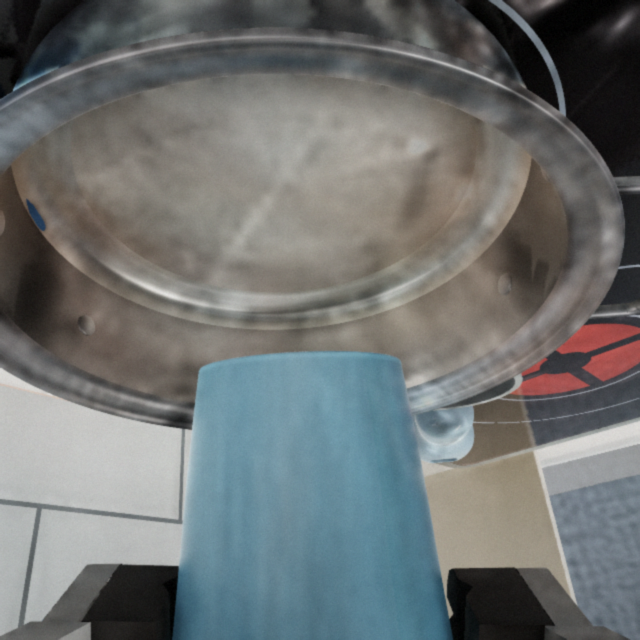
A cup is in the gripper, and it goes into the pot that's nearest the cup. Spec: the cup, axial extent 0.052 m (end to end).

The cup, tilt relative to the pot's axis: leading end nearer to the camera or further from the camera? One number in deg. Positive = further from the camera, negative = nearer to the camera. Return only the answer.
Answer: -18
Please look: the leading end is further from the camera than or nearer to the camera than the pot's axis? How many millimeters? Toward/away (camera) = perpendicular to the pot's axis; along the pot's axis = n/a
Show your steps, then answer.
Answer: Leading end at [300, 366], pot at [275, 322]
Gap along the axis ≈ 6.0 mm
Pushed straight in, it lands at [299, 333]
Its miss has a component of 12.5 px further from the camera
Scale that way ≈ 3.07 px/mm
Offset = 12.5 / 3.07 = 4.1 mm
So: Further, 4.1 mm
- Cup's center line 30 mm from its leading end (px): [309, 568]
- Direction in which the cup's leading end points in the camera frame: [-0.05, -0.98, 0.21]
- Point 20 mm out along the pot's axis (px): [278, 445]
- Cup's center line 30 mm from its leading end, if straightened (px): [310, 570]
